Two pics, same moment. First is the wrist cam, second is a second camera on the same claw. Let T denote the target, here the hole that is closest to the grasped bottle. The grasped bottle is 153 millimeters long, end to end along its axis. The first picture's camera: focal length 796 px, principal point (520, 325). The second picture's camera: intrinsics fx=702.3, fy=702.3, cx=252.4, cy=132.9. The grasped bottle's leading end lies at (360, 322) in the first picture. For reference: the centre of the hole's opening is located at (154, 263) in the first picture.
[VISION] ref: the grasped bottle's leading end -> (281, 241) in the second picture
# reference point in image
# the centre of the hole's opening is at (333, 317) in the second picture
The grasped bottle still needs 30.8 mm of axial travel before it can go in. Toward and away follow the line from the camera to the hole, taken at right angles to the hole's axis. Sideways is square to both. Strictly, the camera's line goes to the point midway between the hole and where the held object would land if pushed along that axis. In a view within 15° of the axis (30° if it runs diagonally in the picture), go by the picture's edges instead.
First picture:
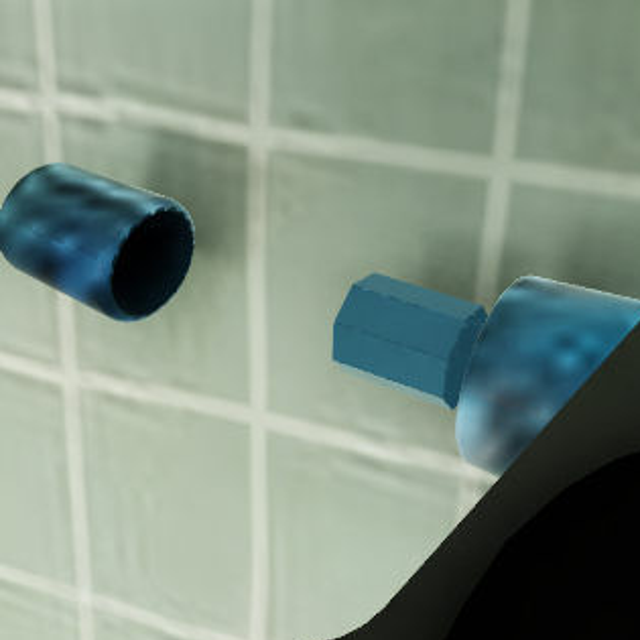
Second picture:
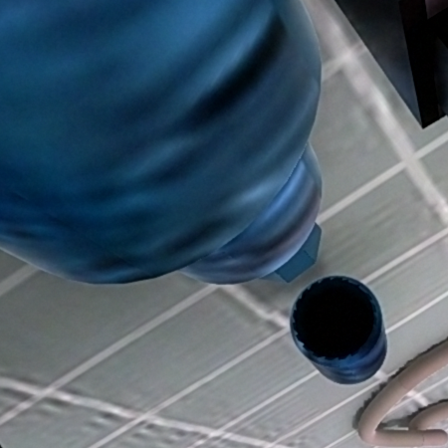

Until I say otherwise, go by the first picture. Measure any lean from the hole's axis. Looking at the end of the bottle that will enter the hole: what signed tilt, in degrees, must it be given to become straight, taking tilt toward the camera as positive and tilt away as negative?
6.8°

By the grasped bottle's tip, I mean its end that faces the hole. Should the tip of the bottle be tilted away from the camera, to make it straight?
No

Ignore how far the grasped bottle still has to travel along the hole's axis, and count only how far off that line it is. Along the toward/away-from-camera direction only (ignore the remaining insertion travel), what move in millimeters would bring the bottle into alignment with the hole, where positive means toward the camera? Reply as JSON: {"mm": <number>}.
{"mm": 2.8}

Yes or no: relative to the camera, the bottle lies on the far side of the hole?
Yes

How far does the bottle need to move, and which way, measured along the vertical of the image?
3.8 mm toward the bottom

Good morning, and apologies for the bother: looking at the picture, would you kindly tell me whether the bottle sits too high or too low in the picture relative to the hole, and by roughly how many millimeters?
Too high, by 3.8 mm

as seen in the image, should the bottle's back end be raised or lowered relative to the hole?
it should be lowered.

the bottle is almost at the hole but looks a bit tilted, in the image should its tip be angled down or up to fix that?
its tip should be angled up.
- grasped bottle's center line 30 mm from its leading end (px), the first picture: (558, 389)
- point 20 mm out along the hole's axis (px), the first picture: (274, 315)
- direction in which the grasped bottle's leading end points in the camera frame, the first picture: [-0.92, -0.29, 0.27]
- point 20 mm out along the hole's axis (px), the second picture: (314, 280)
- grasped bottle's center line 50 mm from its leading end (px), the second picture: (146, 104)
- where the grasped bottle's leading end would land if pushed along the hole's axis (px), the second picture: (315, 304)
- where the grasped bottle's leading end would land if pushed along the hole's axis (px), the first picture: (176, 244)

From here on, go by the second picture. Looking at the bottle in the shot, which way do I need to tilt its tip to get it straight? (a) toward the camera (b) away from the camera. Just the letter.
a

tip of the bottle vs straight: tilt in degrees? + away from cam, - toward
+4.2°

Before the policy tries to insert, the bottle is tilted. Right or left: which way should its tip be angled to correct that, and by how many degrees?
Left, 6.6 degrees

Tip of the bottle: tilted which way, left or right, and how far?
6.6° to the right
